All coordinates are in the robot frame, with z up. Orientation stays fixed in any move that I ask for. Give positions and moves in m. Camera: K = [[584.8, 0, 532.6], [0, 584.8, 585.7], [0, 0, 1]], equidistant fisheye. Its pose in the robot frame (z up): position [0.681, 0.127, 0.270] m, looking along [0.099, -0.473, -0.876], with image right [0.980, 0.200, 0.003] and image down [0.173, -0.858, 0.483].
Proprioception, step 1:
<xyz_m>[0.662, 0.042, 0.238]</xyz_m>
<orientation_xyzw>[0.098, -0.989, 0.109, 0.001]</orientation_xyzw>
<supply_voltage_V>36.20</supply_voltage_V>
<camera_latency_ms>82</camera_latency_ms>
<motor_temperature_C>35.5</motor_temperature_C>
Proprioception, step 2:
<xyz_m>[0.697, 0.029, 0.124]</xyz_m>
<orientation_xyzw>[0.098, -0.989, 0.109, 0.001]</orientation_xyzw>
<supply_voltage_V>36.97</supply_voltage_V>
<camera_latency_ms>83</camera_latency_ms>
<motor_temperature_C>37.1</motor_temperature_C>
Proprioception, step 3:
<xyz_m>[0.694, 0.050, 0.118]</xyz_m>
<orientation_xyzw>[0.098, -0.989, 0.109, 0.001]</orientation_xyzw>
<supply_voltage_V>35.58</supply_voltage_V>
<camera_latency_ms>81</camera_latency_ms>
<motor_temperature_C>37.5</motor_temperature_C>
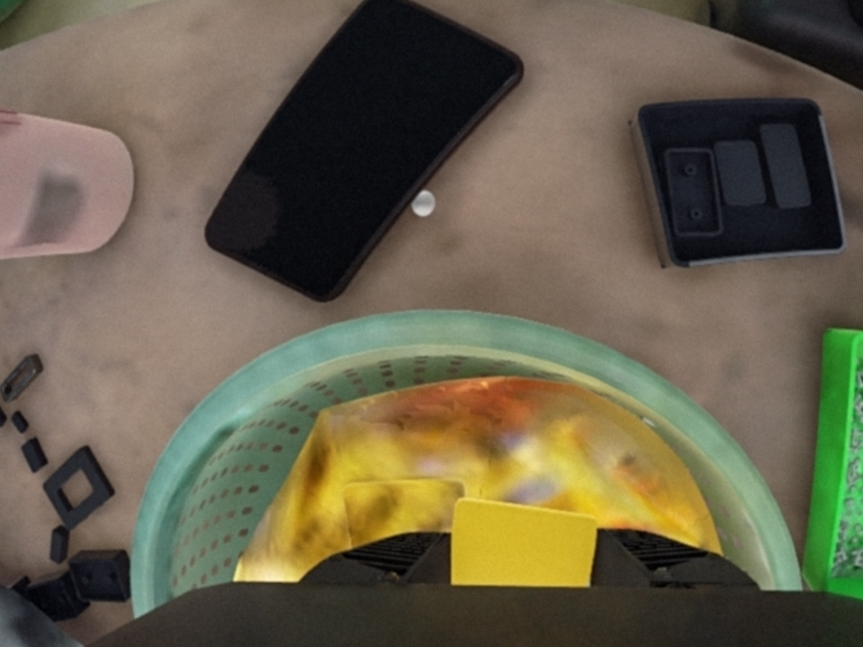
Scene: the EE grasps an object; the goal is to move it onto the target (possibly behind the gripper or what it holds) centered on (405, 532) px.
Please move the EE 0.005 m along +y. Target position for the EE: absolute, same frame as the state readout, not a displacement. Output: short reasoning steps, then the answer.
Now at [0.694, 0.050, 0.118]
Move by [0.000, 0.005, 0.000]
x: 0.694 + 0.000 = 0.694
y: 0.050 + 0.005 = 0.055
z: 0.118 + 0.000 = 0.118
=> [0.694, 0.055, 0.118]
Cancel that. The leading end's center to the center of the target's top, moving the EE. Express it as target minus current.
[-0.037, -0.007, -0.019]
